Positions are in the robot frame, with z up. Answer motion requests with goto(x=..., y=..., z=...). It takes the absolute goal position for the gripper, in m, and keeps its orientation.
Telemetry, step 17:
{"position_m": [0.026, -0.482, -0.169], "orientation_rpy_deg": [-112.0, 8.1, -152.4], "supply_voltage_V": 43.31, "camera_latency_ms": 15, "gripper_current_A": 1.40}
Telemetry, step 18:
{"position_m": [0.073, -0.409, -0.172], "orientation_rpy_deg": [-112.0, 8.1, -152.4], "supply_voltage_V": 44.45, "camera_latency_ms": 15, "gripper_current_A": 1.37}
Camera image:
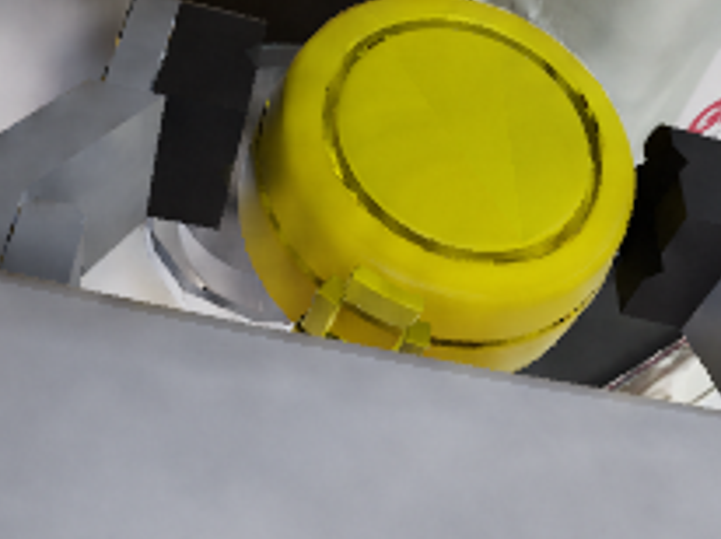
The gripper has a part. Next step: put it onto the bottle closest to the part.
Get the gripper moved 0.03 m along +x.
goto(x=0.103, y=-0.409, z=-0.172)
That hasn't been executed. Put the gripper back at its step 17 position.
goto(x=0.026, y=-0.482, z=-0.169)
